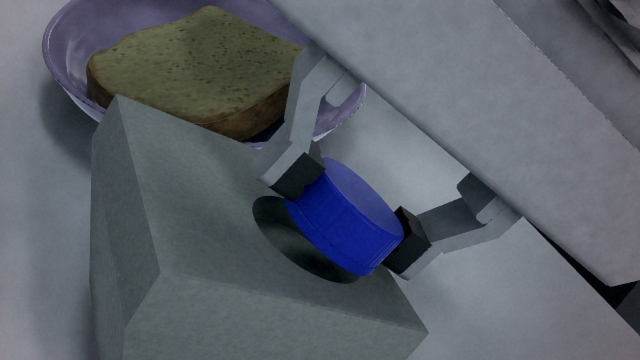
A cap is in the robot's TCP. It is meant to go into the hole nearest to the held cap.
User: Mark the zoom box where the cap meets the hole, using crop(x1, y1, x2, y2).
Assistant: crop(230, 150, 430, 350)
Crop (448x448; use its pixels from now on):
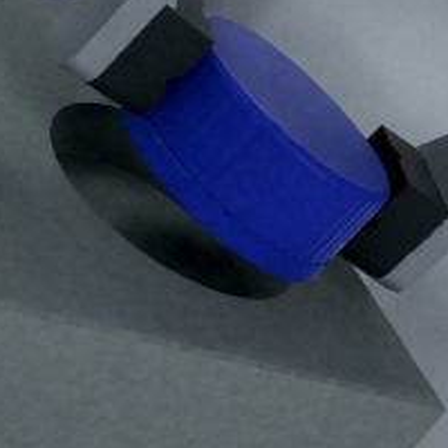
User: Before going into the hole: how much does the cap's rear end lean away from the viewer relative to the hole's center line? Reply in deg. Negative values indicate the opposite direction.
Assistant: 3.7
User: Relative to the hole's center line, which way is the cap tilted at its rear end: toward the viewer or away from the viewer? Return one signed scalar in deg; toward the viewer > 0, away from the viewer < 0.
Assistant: -3.7
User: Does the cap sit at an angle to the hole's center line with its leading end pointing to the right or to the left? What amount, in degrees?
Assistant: left, 7.6 deg
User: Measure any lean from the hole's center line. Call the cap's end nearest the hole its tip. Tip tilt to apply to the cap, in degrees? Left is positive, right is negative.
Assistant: -7.6°
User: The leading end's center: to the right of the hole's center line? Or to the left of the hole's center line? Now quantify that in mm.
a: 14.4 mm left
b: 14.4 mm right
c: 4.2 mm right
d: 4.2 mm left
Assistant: c
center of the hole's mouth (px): (175, 196)
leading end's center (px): (219, 182)
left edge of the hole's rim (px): (59, 110)
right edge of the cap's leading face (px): (314, 274)
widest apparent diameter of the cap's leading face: 264 px
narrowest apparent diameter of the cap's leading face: 83 px
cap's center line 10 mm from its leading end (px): (263, 138)
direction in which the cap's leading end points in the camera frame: [-0.66, 0.70, 0.27]
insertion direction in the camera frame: [-0.55, 0.77, 0.32]
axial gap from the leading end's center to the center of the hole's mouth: 6.2 mm
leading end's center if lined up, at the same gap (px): (197, 166)
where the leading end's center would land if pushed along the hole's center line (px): (197, 212)
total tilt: 8.4 deg
